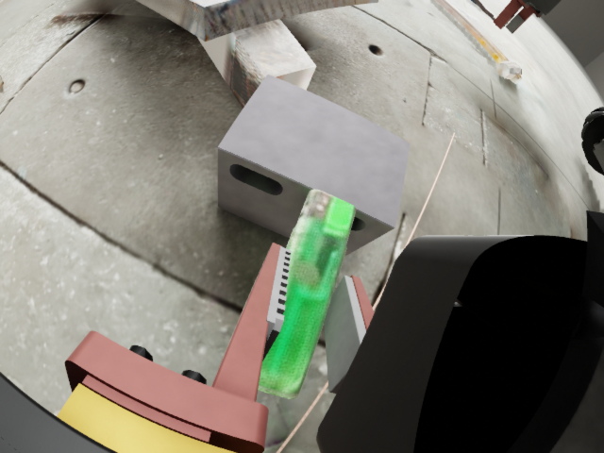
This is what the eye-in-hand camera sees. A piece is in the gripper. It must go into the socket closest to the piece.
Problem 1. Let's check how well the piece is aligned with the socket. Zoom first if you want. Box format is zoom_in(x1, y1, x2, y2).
zoom_in(150, 110, 460, 420)
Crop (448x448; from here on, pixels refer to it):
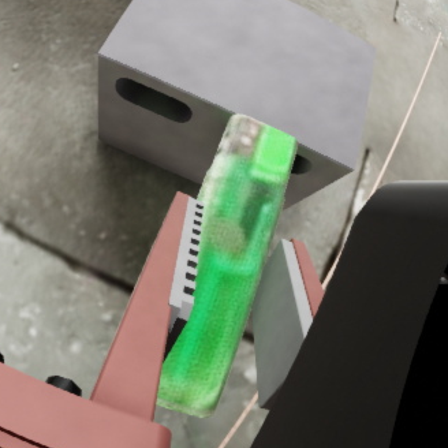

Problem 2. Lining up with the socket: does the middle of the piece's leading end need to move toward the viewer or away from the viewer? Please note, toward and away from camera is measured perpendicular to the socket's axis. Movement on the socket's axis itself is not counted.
away

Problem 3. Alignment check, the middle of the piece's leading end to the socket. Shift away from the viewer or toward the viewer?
away

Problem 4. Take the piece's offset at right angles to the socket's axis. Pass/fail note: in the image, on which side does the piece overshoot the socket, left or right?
Left

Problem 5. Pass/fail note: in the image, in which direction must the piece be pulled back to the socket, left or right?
Right

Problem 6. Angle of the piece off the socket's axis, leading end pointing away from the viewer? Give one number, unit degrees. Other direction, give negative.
0

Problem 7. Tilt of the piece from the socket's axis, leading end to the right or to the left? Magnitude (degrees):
left, 1°
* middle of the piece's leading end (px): (263, 132)
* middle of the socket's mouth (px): (273, 155)
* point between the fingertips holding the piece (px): (227, 249)
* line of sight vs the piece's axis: 61°
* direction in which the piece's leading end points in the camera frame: [0.32, -0.87, 0.38]
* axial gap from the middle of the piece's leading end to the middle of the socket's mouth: 0.2 mm
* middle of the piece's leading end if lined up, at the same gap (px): (273, 155)
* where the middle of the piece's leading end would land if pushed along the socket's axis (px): (263, 132)
